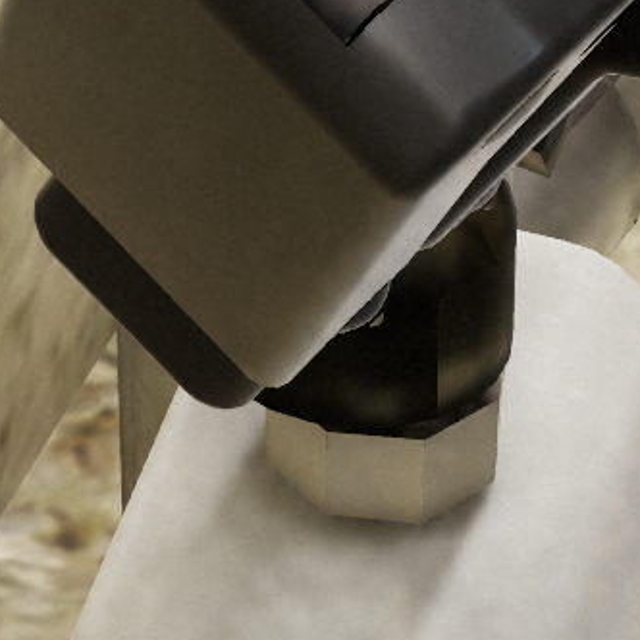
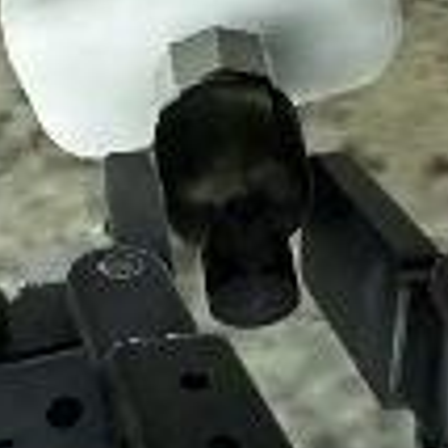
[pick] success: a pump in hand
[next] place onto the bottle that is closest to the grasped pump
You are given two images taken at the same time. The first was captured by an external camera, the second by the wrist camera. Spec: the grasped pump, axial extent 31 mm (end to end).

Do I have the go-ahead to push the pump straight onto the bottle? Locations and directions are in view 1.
Not yet. Move the pump 2.9 mm right. Then slide it straight on.
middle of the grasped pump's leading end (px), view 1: (351, 329)
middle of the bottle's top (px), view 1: (386, 355)
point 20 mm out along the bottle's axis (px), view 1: (393, 161)
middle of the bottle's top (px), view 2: (221, 111)
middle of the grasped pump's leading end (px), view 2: (226, 132)
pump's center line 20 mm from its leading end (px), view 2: (243, 240)
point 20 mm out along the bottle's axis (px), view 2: (240, 215)
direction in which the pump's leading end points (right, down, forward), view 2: [-0.02, -0.76, 0.65]
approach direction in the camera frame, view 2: [-0.03, -0.74, 0.67]
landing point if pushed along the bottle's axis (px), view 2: (224, 123)
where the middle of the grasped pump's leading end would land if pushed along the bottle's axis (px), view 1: (350, 347)
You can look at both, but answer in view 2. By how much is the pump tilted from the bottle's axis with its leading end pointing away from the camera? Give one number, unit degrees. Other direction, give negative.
-1
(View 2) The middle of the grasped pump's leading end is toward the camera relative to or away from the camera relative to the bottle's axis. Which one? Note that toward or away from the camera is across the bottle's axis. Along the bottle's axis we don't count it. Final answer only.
away
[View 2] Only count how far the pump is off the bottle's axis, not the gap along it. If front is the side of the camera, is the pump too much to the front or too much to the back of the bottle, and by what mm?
Too much to the back, 3.0 mm.
